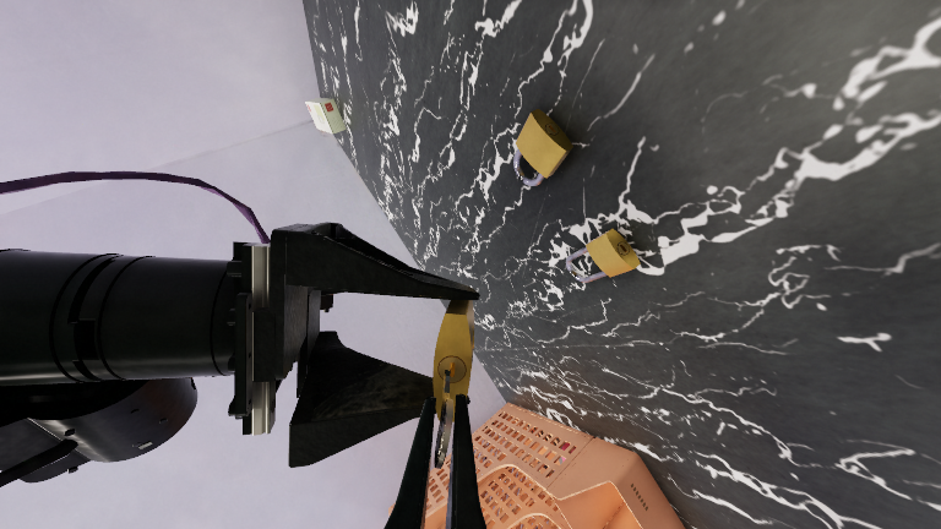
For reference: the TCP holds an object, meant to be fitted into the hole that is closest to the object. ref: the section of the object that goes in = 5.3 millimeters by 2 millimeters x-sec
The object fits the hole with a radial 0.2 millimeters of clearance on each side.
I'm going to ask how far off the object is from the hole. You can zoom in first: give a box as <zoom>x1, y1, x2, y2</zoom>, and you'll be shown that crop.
<zoom>380, 320, 510, 450</zoom>
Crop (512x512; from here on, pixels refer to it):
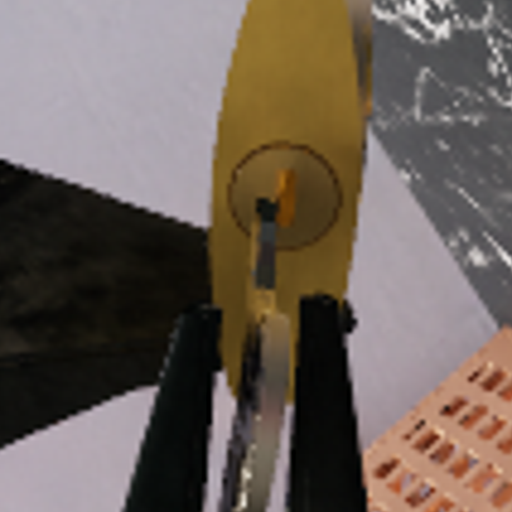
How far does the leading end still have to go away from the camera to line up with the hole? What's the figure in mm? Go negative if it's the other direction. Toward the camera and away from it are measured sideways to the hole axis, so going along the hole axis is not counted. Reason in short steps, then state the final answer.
Leading end at [265, 206], hole at [284, 197]
Gap along the axis ≈ 3.0 mm
Pushed straight in, it lands at [268, 193]
Its miss has a component of 0.7 px towards the camera
Scale that way ≈ 9.06 px/mm
Offset = 0.7 / 9.06 = 0.1 mm
Final answer: 0.1
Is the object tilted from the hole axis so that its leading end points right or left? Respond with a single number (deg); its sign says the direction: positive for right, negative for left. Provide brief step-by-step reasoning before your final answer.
Leading end at [265, 206]
30 mm back along its center line: [253, 420]
If it were straight, that would be at [220, 383]
The difference has a component of 40.6 px right
At about 12.73 px/mm, that's 40.6 / 12.73 = 3.2 mm
Its tail end leans asin(3.2 / 30) = 6° that way, so its leading end points left
Final answer: -6
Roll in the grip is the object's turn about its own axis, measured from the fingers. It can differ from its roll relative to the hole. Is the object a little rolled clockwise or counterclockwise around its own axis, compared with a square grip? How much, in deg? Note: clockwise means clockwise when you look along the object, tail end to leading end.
6° clockwise
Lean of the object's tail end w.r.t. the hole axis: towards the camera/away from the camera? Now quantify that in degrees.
5° away
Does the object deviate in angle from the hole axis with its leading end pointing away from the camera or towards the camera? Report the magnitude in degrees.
5° towards
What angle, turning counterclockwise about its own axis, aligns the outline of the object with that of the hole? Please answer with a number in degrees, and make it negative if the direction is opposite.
7
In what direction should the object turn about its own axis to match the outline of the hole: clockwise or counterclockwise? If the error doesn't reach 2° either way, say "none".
counterclockwise
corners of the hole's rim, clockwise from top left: [274, 168], [297, 170], [294, 226], [271, 225]
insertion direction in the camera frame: [0.05, -0.13, 0.99]
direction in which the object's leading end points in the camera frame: [-0.04, -0.24, 0.97]
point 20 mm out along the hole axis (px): [261, 301]
